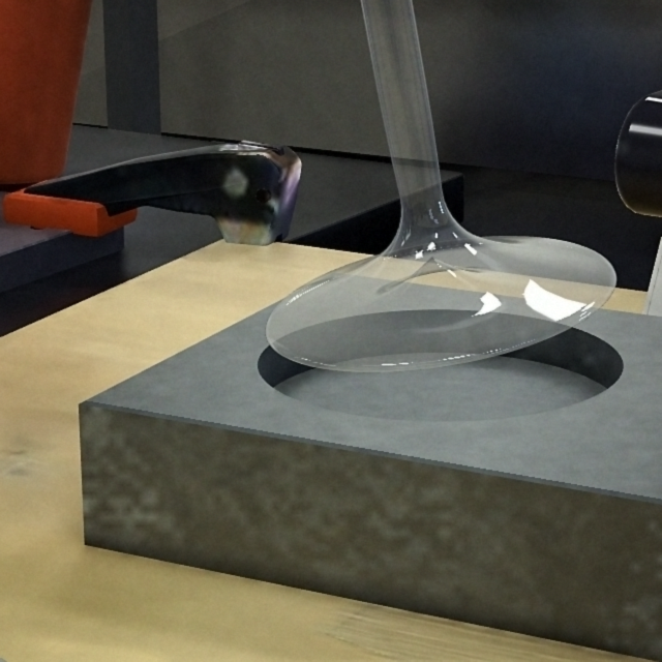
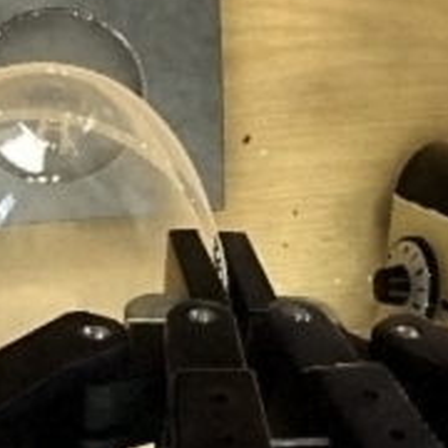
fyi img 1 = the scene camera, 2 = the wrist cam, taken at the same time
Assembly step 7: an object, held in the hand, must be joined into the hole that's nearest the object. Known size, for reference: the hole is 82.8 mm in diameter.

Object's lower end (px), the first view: (440, 305)
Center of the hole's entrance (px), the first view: (439, 361)
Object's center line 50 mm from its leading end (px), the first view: (403, 93)
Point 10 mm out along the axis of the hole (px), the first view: (439, 319)
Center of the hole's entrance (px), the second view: (55, 96)
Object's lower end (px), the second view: (57, 97)
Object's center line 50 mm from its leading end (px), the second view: (54, 122)
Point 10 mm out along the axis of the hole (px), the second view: (57, 98)
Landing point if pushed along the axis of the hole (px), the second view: (55, 95)
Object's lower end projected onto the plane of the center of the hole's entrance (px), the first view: (440, 361)
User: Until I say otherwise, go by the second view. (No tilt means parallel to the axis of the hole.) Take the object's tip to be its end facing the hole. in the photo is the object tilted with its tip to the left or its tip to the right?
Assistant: right
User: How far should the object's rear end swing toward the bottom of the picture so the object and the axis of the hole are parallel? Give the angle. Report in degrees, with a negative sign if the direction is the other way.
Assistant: -7
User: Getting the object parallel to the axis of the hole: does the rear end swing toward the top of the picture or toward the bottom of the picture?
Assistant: Up
